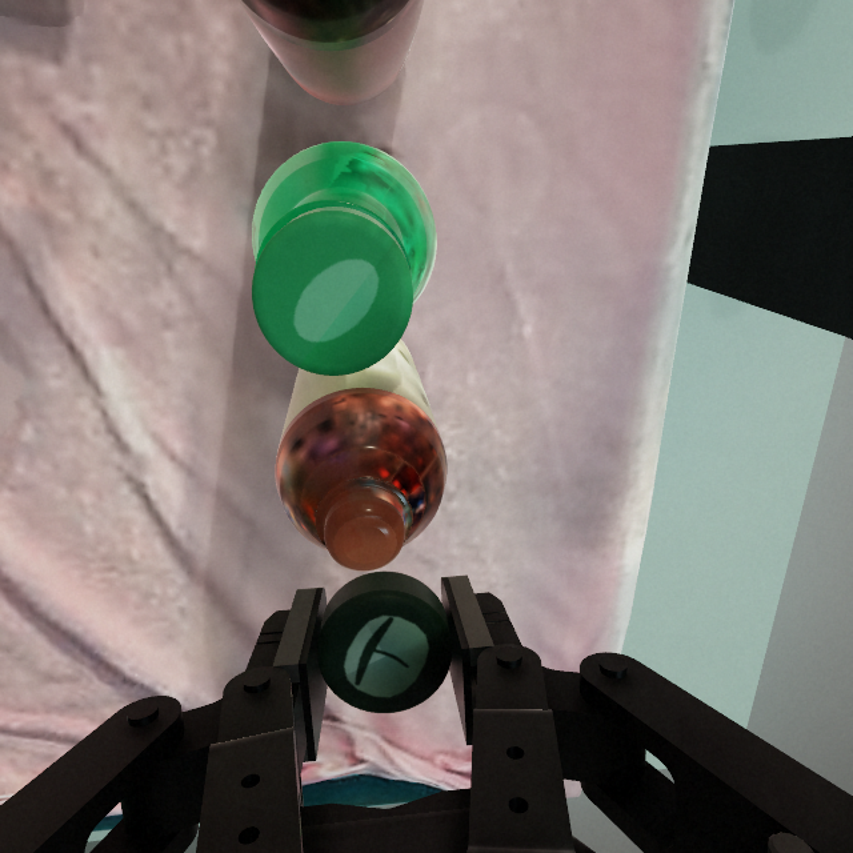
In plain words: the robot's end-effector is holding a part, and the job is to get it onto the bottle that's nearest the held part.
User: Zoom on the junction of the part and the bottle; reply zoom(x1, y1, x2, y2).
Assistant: zoom(230, 430, 540, 740)
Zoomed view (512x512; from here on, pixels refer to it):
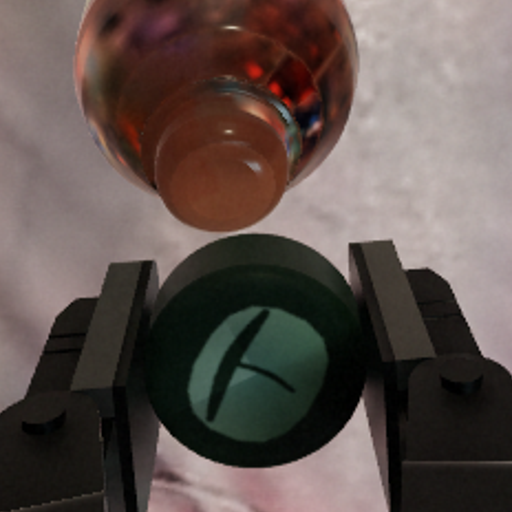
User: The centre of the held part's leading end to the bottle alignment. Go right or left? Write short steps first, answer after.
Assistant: Leading end at [257, 323], bottle at [223, 189]
Gap along the axis ≈ 42.1 mm
Pushed straight on, it lands at [246, 168]
Its miss has a component of 24.7 px right
Scale that way ≈ 5.3 px/mm
Offset = 24.7 / 5.3 = 4.7 mm
Final answer: left
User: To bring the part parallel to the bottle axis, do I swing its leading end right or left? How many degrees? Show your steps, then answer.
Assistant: Leading end at [257, 323]
10 mm back along its center line: [258, 355]
If it were straight, that would be at [260, 372]
The difference has a component of 1.3 px left
At about 7.13 px/mm, that's 1.3 / 7.13 = 0.2 mm
Its back end leans asin(0.2 / 10) = 1° that way, so its leading end points right
Final answer: 1° left
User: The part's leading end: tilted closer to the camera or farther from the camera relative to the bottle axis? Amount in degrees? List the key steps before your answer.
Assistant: Leading end at [257, 323]
10 mm back along its center line: [258, 355]
If it were straight, that would be at [260, 372]
The difference has a component of 14.8 px closer to the camera
At about 5.49 px/mm, that's 14.8 / 5.49 = 2.7 mm
Its back end leans asin(2.7 / 10) = 16° that way, so its leading end points farther from the camera
Final answer: 16° farther
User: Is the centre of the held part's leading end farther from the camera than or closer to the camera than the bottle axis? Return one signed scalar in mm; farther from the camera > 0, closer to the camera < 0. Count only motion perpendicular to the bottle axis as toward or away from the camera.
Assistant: -4.4
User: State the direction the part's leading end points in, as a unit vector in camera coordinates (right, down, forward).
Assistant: [-0.09, -0.13, 0.99]
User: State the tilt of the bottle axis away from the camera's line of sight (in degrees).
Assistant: 34
